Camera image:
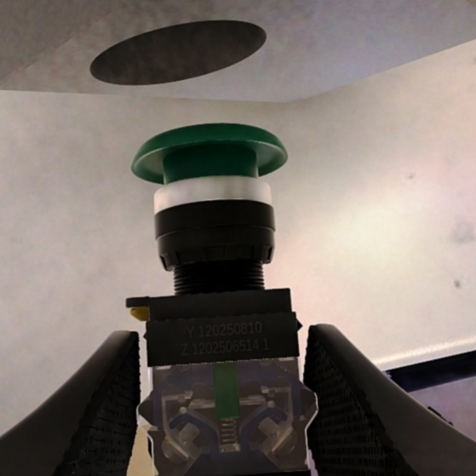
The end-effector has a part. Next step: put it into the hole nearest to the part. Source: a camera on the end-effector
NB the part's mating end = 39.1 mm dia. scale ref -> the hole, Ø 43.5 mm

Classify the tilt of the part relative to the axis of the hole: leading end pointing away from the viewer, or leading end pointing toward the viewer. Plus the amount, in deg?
away, 12 degrees
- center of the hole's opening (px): (179, 57)
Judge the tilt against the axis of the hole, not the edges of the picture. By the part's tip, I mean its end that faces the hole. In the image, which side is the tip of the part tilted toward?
Right
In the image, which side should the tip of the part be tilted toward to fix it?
Left
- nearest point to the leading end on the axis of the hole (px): (198, 145)
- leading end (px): (210, 144)
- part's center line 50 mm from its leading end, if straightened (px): (251, 335)
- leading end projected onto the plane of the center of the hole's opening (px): (191, 57)
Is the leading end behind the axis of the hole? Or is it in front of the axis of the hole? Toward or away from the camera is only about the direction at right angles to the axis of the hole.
behind
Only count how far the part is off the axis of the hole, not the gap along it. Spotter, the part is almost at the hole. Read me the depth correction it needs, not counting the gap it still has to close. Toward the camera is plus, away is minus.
+2 mm
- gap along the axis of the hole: 22 mm
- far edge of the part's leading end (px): (212, 164)
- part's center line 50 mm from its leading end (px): (223, 346)
